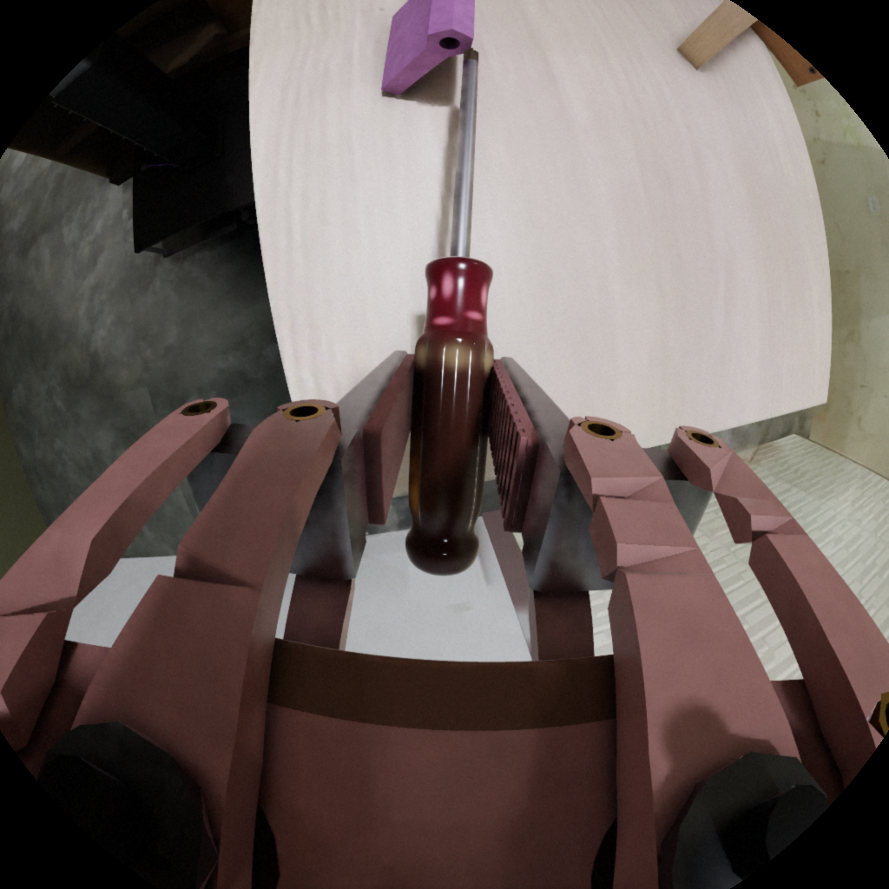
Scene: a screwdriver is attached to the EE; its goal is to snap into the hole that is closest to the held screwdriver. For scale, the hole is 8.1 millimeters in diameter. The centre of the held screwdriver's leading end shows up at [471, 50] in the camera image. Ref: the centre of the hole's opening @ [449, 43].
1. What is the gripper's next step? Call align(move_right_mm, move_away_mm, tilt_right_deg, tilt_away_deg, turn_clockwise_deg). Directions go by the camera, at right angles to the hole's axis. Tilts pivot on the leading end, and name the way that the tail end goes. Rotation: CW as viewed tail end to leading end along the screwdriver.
align(-8.6, -3.3, 1, 10, 0)
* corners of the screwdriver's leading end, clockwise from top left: [462, 49], [472, 45], [479, 51], [470, 56]
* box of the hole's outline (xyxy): [438, 37, 460, 49]
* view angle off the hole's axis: 46.1 degrees
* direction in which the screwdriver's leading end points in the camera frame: [0.06, -0.99, -0.16]
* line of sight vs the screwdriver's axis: 37.1 degrees
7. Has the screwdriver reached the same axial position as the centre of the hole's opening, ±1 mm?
yes
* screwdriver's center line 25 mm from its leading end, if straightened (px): [469, 93]
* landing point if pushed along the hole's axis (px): [471, 49]
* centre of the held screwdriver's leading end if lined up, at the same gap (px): [449, 44]
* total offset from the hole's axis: 9.2 mm
